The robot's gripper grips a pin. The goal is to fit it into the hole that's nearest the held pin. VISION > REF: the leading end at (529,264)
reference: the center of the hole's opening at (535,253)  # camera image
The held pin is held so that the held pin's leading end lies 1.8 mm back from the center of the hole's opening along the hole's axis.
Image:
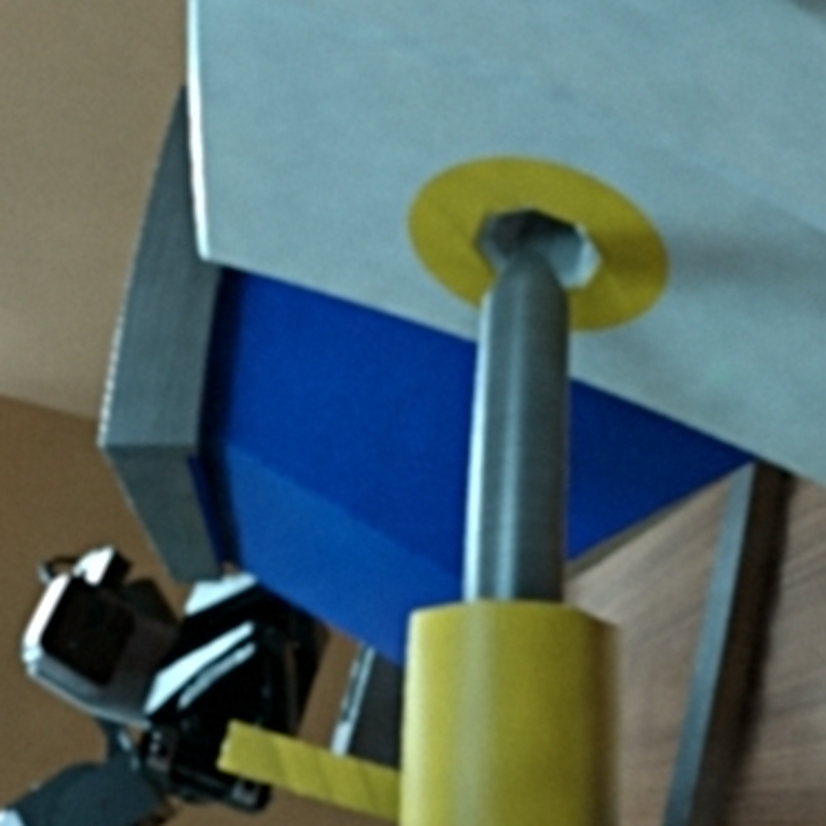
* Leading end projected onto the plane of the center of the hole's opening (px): (534,251)
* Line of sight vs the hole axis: 50 degrees

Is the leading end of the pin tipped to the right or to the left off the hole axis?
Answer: Left
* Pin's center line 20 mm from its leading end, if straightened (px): (472,438)
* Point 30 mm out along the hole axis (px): (447,526)
